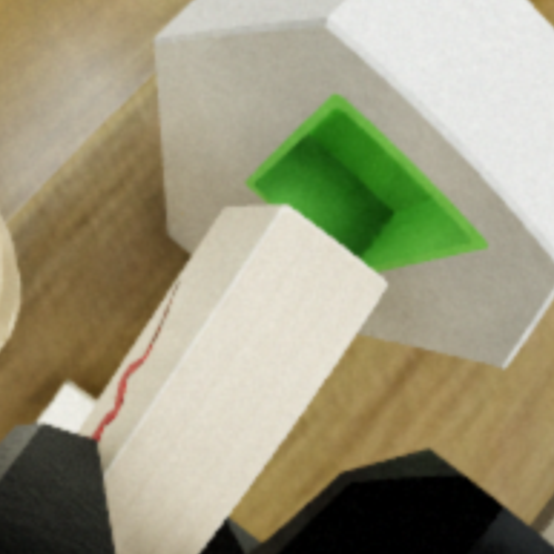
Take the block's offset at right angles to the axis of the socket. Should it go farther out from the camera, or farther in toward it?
Farther in toward the camera, 4.7 mm.
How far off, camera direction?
4.7 mm too far from the camera.
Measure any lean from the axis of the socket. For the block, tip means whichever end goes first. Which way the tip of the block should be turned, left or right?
It should be turned to the right.
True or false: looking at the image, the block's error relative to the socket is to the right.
False
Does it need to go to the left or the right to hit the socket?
right
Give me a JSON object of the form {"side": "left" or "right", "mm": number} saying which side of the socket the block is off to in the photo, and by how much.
{"side": "left", "mm": 2.2}
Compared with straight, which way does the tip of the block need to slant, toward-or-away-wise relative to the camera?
Away from the camera
